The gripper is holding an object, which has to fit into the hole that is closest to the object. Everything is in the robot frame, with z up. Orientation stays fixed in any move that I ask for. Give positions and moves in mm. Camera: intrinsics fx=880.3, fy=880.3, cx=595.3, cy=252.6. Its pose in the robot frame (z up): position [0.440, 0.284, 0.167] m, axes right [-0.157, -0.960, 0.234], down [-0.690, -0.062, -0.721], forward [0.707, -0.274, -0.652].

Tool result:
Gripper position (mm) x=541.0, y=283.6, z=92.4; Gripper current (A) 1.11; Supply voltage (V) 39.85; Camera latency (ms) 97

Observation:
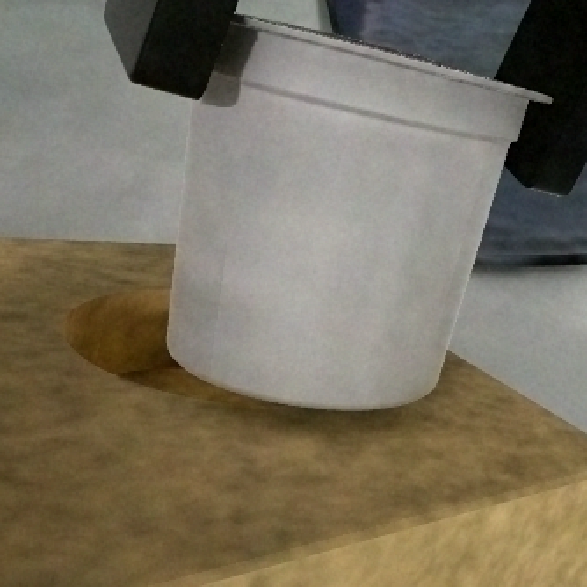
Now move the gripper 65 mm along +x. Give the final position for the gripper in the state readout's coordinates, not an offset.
x=606.0, y=283.6, z=92.4
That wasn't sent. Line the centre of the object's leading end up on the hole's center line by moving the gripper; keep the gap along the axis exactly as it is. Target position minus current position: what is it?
x=7.8, y=10.2, z=-2.6
